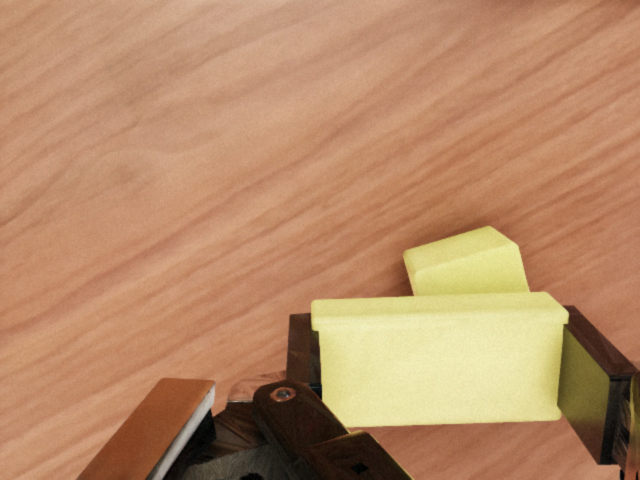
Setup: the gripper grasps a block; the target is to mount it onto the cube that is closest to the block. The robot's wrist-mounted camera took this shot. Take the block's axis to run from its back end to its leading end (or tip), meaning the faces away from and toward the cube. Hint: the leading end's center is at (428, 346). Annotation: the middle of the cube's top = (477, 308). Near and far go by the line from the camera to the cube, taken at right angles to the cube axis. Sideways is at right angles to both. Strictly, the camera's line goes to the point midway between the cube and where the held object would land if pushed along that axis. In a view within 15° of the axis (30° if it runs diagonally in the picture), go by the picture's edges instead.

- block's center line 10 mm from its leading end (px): (435, 363)
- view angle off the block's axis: 26°
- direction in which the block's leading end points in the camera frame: [-0.02, -0.25, 0.97]
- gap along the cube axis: 6 mm
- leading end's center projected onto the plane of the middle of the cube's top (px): (425, 338)
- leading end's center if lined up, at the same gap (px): (482, 315)
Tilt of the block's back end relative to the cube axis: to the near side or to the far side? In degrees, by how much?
far side, 5°
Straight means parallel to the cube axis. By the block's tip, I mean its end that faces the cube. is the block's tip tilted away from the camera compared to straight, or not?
no
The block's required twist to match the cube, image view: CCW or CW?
CCW
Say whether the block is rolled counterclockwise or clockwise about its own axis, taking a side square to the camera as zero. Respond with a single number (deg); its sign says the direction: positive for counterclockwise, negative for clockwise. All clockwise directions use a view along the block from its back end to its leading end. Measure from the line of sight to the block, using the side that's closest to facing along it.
-22
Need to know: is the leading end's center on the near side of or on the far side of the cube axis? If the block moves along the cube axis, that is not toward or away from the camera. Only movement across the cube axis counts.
far side
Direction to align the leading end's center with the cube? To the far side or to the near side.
near side
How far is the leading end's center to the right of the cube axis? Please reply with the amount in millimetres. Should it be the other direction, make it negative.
-16
